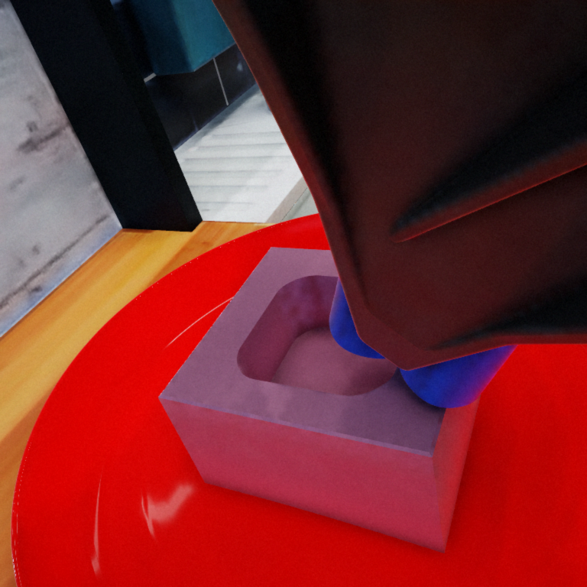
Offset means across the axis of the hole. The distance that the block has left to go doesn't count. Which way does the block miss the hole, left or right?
right

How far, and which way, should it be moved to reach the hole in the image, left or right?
22.3 mm left

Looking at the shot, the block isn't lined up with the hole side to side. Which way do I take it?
Left

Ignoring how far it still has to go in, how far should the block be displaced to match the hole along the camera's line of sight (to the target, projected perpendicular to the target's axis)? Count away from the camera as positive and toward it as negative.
+13.4 mm

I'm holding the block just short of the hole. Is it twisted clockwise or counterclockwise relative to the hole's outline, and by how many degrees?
Clockwise, 13 degrees.

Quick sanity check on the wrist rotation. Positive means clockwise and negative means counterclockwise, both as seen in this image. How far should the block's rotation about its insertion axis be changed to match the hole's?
-13°

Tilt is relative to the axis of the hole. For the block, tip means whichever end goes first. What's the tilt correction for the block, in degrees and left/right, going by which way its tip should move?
17° right

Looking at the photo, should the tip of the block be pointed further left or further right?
It should be pointed further right.

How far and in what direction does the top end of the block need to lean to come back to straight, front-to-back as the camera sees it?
17° away from the camera

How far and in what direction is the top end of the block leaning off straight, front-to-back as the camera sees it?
17° toward the camera
